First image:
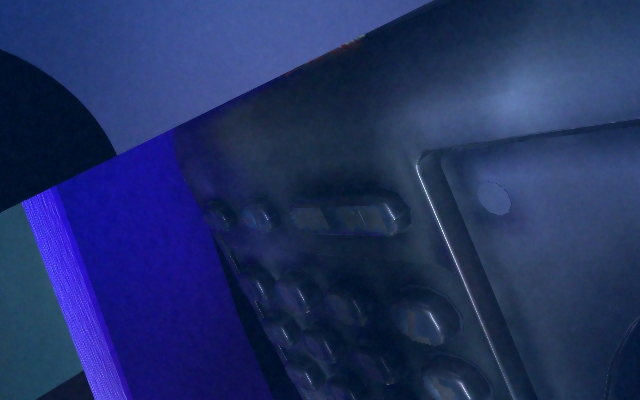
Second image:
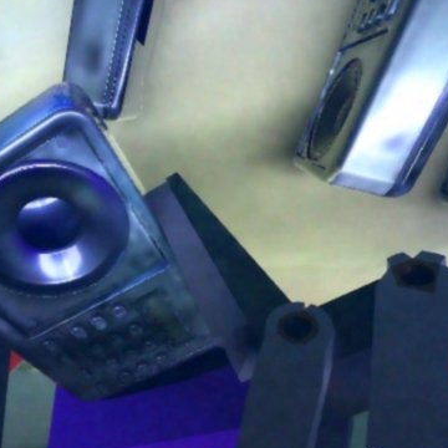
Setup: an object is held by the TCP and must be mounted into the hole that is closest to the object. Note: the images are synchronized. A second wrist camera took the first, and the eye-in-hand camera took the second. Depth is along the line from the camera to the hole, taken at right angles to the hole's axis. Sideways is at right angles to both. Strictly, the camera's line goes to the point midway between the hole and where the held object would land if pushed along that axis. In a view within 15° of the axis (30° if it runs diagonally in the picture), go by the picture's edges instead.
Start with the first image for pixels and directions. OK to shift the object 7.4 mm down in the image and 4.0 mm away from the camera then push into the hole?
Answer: Not yet. That move goes the wrong way. Turn the object 11° clockwise, as seen from its back end. Shift the object 7.4 mm up in the image and 4.0 mm away from the camera. Then push it straight in.
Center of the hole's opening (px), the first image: [294, 232]
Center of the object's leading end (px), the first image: [314, 273]
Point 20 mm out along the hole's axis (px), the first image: [352, 233]
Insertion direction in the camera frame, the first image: [-0.54, 0.04, 0.84]
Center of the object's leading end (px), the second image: [147, 350]
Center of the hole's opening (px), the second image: [151, 355]
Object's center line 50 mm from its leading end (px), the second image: [87, 283]
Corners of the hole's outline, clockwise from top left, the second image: [90, 344], [216, 304], [232, 370], [86, 405]
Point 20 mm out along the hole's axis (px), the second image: [131, 335]
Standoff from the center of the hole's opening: 14.9 mm
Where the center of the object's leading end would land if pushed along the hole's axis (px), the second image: [161, 365]
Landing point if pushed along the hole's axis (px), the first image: [274, 268]
